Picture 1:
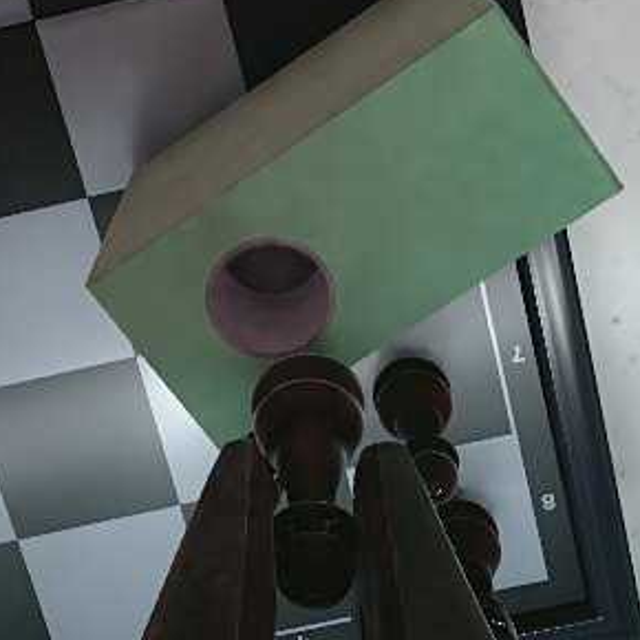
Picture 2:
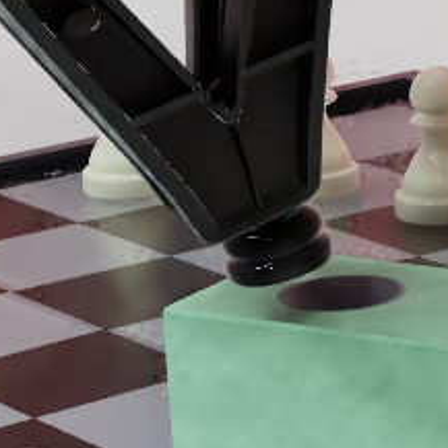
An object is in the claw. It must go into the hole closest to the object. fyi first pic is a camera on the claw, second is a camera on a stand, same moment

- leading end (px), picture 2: (282, 265)
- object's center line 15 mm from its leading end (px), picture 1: (312, 519)
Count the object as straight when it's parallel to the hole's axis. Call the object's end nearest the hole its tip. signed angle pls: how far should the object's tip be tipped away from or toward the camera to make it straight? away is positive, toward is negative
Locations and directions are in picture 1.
+12°
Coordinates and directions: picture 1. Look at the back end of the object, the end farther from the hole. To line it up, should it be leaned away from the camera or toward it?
Toward it
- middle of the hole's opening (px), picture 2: (341, 293)
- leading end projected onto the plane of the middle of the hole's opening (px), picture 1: (306, 366)
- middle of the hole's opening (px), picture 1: (270, 298)
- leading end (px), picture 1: (307, 395)
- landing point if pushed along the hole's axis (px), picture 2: (285, 313)
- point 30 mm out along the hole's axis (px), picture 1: (267, 480)
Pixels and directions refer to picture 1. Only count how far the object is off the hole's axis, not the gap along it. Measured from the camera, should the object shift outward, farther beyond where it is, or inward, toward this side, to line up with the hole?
Inward
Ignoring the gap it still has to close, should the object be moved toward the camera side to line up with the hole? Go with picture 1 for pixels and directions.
Yes
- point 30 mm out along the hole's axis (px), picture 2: (324, 36)
